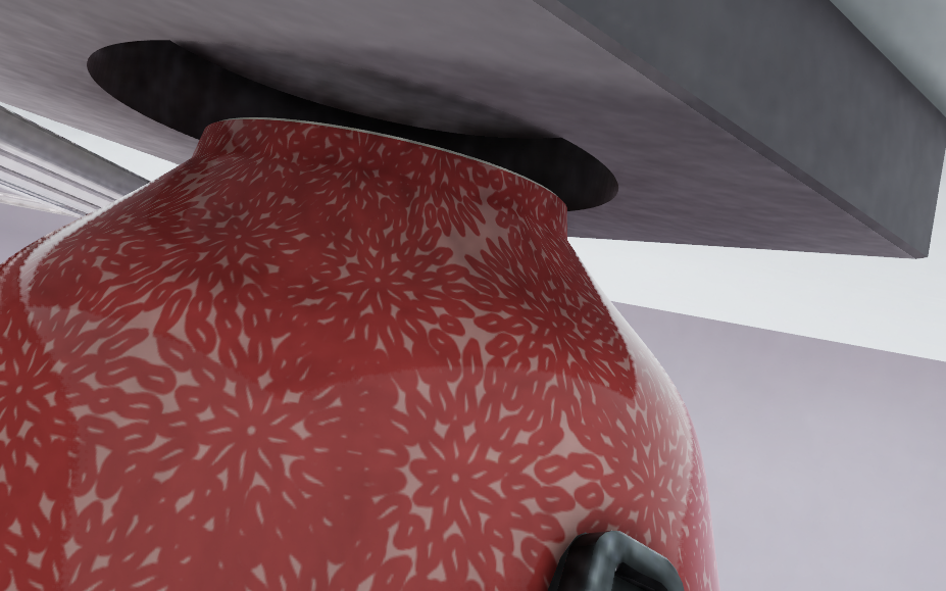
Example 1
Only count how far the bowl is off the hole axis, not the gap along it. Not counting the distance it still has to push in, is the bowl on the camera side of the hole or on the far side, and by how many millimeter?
On the far side, 4.7 mm.
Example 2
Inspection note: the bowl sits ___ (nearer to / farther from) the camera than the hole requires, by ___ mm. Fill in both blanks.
Farther from, 4.7 mm
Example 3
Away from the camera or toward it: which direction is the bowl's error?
Away from the camera.
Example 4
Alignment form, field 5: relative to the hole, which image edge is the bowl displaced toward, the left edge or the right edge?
Right edge
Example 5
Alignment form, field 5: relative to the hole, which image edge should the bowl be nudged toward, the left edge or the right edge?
Left edge
